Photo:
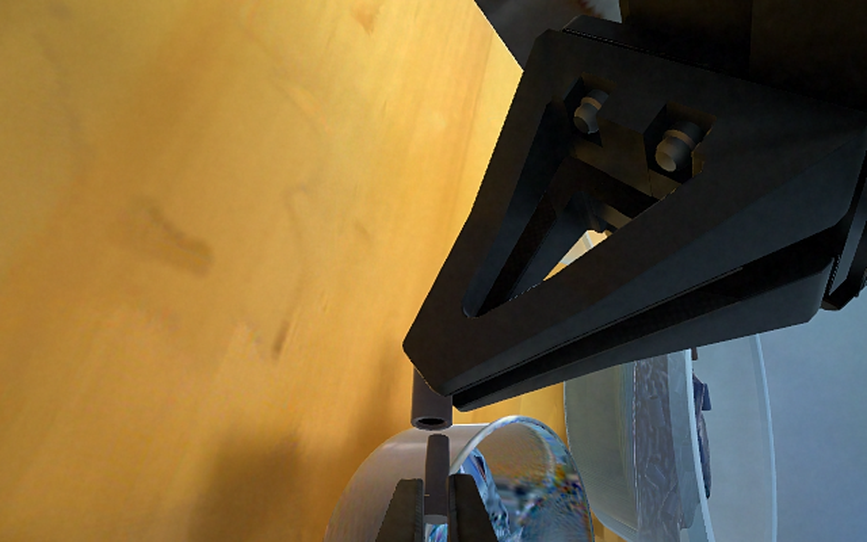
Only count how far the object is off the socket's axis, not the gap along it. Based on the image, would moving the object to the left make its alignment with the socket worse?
No
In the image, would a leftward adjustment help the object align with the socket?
Yes
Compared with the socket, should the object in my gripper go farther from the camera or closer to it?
It should go closer to the camera.
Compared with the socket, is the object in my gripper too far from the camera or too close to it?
It's too far from the camera.
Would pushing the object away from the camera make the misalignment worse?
Yes
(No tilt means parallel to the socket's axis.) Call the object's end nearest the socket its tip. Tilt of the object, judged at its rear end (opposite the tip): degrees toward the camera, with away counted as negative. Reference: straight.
5°
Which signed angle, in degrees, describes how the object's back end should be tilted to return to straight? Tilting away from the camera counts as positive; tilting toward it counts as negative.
+5°
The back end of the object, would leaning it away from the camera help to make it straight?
Yes
